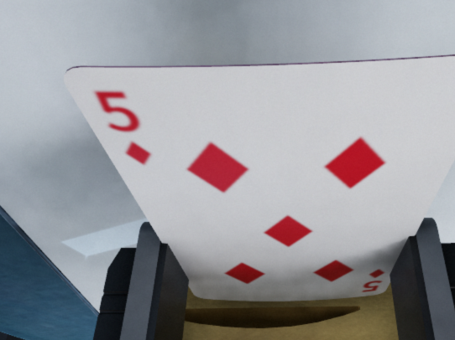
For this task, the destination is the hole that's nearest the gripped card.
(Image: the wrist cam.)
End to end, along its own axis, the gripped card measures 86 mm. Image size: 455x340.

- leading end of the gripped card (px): [290, 298]
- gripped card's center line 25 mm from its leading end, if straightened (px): [292, 257]
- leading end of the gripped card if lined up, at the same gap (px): [261, 308]
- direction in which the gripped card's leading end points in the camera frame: [0.01, 0.49, 0.87]
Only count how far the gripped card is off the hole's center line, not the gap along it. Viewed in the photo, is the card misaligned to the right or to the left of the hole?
Right
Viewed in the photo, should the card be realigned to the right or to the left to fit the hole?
Left
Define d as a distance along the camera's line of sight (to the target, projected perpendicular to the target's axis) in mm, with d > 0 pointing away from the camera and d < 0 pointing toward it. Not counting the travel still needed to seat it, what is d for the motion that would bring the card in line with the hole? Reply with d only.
-2.9
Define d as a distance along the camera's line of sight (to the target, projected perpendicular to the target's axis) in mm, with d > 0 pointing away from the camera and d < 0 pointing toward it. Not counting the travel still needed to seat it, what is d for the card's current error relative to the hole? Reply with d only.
2.9
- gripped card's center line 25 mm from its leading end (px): [289, 263]
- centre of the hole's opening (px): [262, 317]
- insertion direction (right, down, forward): [-0.02, 0.54, 0.84]
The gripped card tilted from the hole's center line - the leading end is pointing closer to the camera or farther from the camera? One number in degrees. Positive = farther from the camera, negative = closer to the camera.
3
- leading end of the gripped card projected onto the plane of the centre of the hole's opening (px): [289, 308]
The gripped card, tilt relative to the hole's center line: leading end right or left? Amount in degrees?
2 deg right
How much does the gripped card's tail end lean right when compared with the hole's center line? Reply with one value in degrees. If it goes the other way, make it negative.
-2
